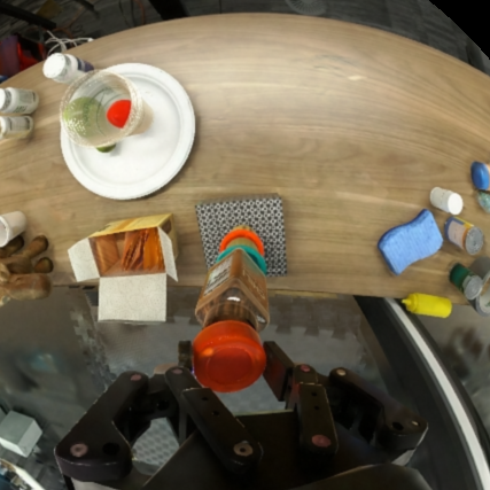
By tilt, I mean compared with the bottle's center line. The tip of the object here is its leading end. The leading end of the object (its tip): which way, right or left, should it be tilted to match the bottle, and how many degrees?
Right, 13°

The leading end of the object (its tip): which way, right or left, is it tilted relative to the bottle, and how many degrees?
Left, 13°

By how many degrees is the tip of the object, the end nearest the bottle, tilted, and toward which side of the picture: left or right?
13° to the left

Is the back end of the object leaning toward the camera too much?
Yes
